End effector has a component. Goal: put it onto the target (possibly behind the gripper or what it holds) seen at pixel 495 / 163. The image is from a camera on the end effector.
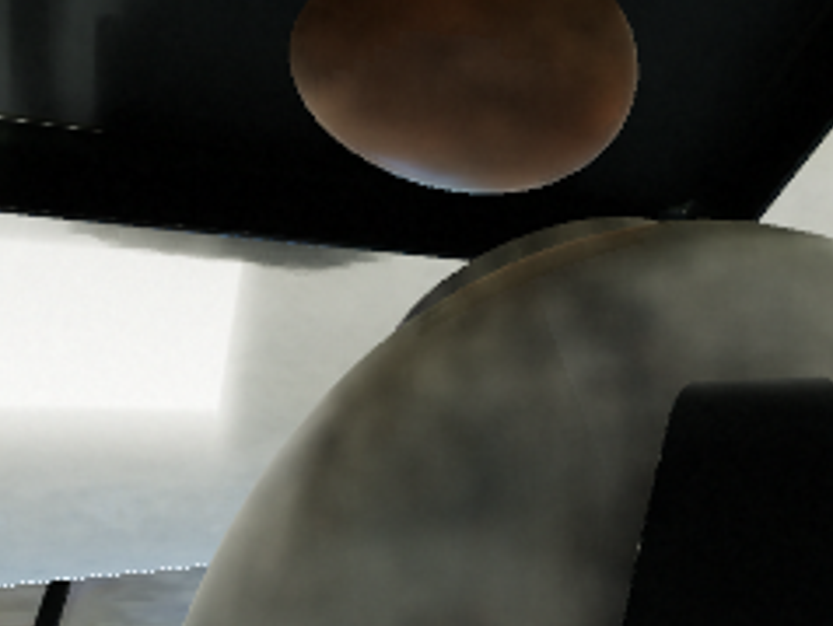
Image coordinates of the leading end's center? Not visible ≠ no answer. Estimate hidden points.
(549, 323)
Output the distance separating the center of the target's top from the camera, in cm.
17.7 cm
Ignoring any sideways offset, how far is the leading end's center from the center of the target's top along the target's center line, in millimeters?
29.8 mm
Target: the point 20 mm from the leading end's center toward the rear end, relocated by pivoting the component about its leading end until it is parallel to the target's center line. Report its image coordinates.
(560, 461)
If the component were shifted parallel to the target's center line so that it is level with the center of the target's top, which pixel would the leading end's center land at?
(536, 156)
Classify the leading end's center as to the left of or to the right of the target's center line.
Right
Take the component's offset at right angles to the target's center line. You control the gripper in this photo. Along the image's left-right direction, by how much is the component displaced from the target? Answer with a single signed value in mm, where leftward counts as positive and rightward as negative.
-6.4 mm
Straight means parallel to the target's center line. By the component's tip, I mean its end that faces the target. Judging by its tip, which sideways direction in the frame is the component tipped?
Left
